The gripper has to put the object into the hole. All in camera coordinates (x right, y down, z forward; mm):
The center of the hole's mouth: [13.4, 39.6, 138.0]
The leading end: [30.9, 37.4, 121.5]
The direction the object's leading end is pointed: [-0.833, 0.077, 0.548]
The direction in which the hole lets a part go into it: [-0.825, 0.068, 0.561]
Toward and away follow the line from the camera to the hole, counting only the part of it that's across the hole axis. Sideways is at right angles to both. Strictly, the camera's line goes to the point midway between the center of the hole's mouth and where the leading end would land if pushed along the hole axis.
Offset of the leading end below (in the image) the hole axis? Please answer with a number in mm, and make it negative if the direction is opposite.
0.5
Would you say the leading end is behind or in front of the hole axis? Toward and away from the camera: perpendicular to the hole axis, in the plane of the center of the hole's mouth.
In front
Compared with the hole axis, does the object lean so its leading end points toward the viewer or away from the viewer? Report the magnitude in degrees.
1° toward
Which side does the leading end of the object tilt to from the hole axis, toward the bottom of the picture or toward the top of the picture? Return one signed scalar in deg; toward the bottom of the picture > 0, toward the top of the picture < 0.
1
